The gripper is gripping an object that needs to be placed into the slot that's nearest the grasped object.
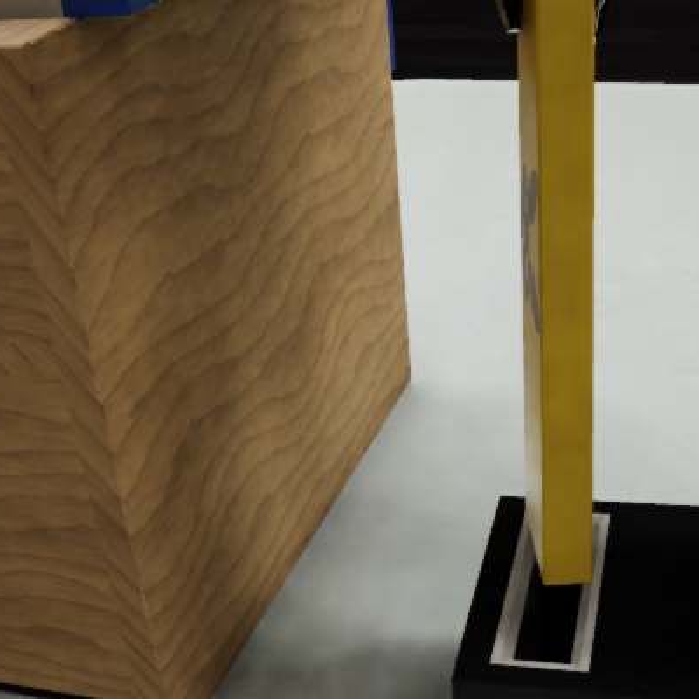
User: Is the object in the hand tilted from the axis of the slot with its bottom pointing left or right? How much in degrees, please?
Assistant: Right, 1°
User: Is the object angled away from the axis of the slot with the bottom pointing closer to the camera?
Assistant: Yes
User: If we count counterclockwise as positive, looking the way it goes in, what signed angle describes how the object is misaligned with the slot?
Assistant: 11°
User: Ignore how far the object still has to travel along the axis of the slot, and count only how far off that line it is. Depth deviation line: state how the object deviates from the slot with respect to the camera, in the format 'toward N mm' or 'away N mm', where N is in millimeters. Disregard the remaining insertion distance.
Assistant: away 2 mm
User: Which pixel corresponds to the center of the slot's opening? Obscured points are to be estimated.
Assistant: (554, 583)
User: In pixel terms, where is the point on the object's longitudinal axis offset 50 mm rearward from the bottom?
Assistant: (553, 209)
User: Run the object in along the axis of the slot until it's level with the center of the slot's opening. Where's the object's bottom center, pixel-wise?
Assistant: (556, 575)
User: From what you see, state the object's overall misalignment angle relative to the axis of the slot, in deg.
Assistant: 14°
